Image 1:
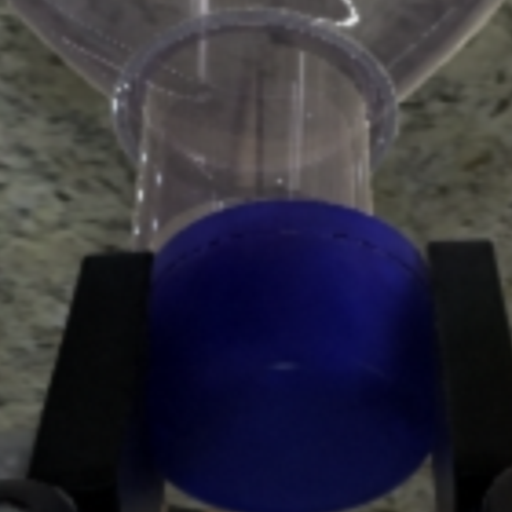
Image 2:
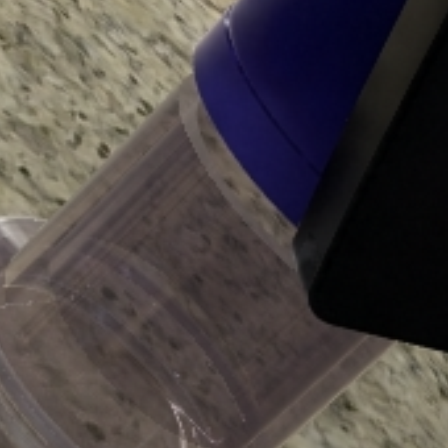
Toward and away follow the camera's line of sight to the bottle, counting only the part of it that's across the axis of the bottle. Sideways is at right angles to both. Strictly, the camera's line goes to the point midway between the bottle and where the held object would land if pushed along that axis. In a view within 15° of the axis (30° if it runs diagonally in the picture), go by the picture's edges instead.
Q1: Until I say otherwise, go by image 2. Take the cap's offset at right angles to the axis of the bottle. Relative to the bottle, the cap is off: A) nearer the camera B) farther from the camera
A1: B
